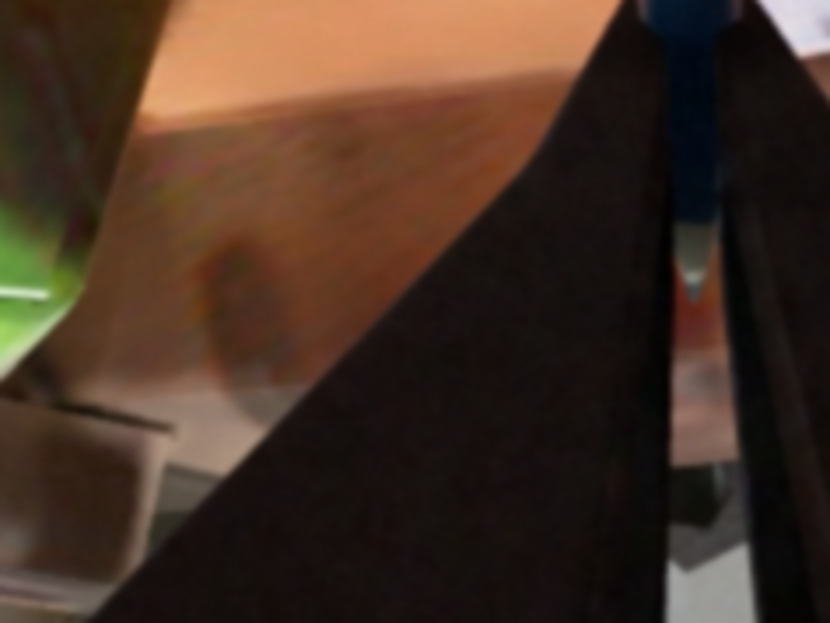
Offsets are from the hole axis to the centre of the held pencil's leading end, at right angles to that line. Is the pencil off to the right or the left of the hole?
It's off to the right.

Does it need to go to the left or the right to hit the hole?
left

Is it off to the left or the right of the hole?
right

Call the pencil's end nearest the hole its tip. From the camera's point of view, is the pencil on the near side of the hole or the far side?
The near side.

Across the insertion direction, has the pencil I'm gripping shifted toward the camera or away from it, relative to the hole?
It has shifted toward the camera.

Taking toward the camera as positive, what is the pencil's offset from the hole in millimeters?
1.7 mm

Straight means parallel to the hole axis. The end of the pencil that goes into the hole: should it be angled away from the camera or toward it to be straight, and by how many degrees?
Away from the camera, 3°

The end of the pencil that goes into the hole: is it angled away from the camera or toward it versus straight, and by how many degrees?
Toward the camera, 3°

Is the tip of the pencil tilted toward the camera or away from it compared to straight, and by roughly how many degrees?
Toward the camera, 3°
